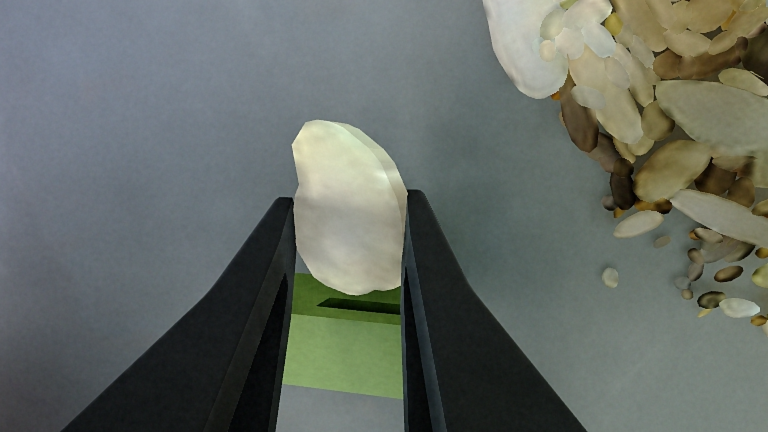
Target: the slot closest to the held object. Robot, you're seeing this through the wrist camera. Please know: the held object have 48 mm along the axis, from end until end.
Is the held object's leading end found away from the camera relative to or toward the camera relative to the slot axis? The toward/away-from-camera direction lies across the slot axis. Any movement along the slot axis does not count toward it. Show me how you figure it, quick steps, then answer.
Leading end at (360, 293), slot at (369, 306)
Gap along the axis ≈ 9.0 mm
Pushed straight in, it lands at (364, 317)
Its miss has a component of 9.7 px toward the camera
Scale that way ≈ 3.29 px/mm
Offset = 9.7 / 3.29 = 2.9 mm
So: Toward
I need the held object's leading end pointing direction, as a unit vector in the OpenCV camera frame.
[0.07, 0.72, 0.69]
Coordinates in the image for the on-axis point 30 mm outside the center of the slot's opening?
(356, 216)
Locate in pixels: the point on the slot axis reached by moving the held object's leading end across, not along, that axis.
(366, 282)
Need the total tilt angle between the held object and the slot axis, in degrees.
1°
